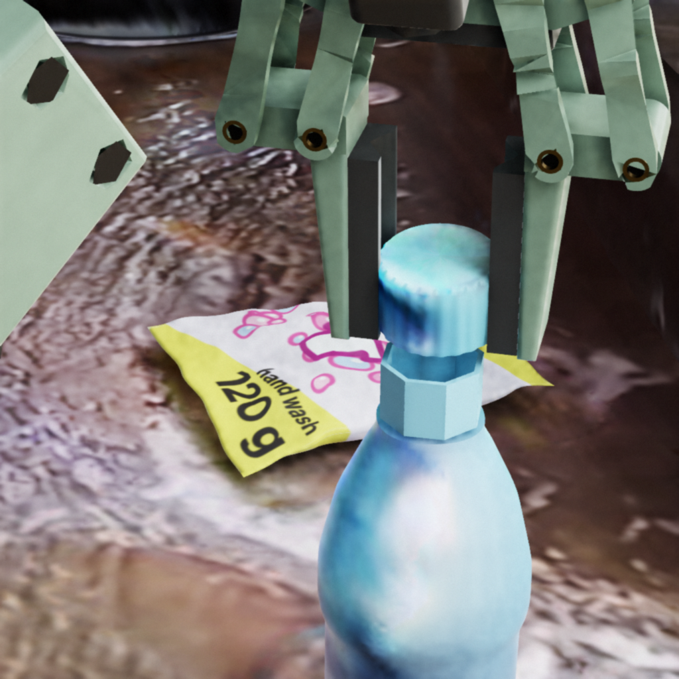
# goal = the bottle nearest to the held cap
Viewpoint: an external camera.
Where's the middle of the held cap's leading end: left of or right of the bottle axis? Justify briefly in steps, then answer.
Bottom at [439, 319], bottle at [432, 357]
Gap along the axis ≈ 6.4 mm
Pushed straight on, it lands at [438, 341]
Its miss has a component of 5.7 px right
Scale that way ≈ 3.97 px/mm
Offset = 5.7 / 3.97 = 1.4 mm
Answer: right
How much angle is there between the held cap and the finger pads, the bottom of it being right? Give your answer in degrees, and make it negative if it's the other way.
0
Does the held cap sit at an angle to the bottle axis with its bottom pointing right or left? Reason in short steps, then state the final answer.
Bottom at [439, 319]
10 mm back along its center line: [439, 287]
If it were straight, that would be at [440, 284]
The difference has a component of 1.4 px left
At about 4.01 px/mm, that's 1.4 / 4.01 = 0.3 mm
Its top leans asin(0.3 / 10) = 2° that way, so its bottom points right
Answer: right
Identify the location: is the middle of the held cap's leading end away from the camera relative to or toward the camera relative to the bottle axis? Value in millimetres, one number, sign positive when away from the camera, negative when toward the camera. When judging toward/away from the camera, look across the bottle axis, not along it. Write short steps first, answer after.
Bottom at [439, 319], bottle at [432, 357]
Gap along the axis ≈ 6.4 mm
Pushed straight on, it lands at [438, 341]
Its miss has a component of 16.5 px away from the camera
Scale that way ≈ 2.02 px/mm
Offset = 16.5 / 2.02 = 8.2 mm
Answer: +8.2
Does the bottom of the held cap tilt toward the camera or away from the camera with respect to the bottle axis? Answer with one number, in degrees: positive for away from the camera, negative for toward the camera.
+7
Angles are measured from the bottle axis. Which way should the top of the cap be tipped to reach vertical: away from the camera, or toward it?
away
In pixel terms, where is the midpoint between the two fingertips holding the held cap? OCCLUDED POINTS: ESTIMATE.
[440, 322]
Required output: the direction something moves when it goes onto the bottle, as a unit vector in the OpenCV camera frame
[0.00, 0.86, 0.51]
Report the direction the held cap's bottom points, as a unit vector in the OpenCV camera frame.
[0.04, 0.80, 0.60]
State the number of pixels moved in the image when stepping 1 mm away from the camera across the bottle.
2.1
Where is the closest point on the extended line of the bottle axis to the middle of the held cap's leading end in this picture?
[433, 335]
